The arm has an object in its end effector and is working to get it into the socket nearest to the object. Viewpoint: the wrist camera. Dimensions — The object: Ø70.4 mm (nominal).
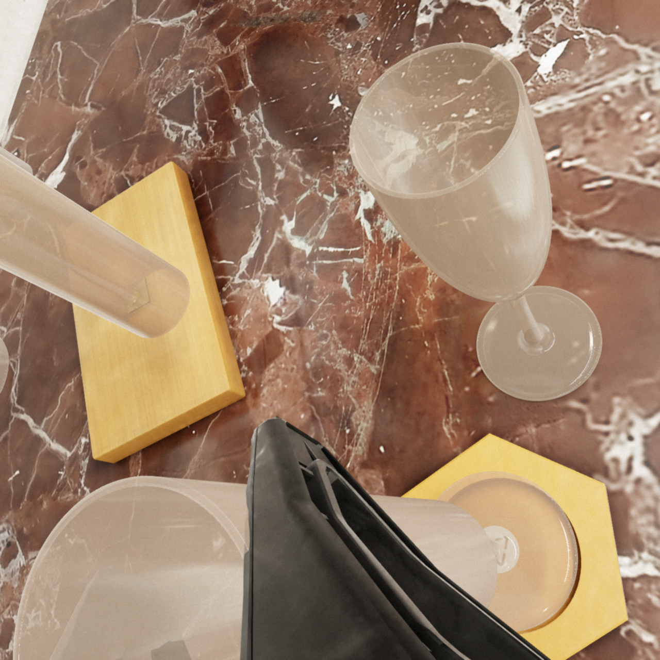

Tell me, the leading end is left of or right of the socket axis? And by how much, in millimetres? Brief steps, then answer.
Leading end at [497, 548], socket at [502, 553]
Gap along the axis ≈ 28.7 mm
Pushed straight in, it lands at [508, 550]
Its miss has a component of 6.3 px right
Scale that way ≈ 2.02 px/mm
Offset = 6.3 / 2.02 = 3.1 mm
=> Right, 3.1 mm
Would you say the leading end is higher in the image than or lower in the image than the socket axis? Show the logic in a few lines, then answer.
Leading end at [497, 548], socket at [502, 553]
Gap along the axis ≈ 28.7 mm
Pushed straight in, it lands at [508, 550]
Its miss has a component of 2.0 px up in the image
Scale that way ≈ 2.11 px/mm
Offset = 2.0 / 2.11 = 0.9 mm
=> Higher
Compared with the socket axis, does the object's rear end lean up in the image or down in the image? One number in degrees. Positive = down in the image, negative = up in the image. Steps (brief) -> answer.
Leading end at [497, 548]
50 mm back along its center line: [471, 555]
If it were straight, that would be at [472, 544]
The difference has a component of 10.7 px down in the image
At about 2.67 px/mm, that's 10.7 / 2.67 = 4.0 mm
Its rear end leans asin(4.0 / 50) = 5° that way, so its leading end points up in the image
=> 5
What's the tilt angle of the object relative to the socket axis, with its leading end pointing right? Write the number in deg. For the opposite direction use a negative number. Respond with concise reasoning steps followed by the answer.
Leading end at [497, 548]
50 mm back along its center line: [471, 555]
If it were straight, that would be at [472, 544]
The difference has a component of 1.3 px left
At about 2.5 px/mm, that's 1.3 / 2.5 = 0.5 mm
Its rear end leans asin(0.5 / 50) = 1° that way, so its leading end points right
=> 1
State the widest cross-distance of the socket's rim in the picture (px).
161 px
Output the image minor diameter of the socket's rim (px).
146 px
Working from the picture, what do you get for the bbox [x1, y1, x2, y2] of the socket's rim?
[430, 477, 580, 634]
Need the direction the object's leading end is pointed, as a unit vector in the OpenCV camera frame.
[0.43, 0.25, 0.87]
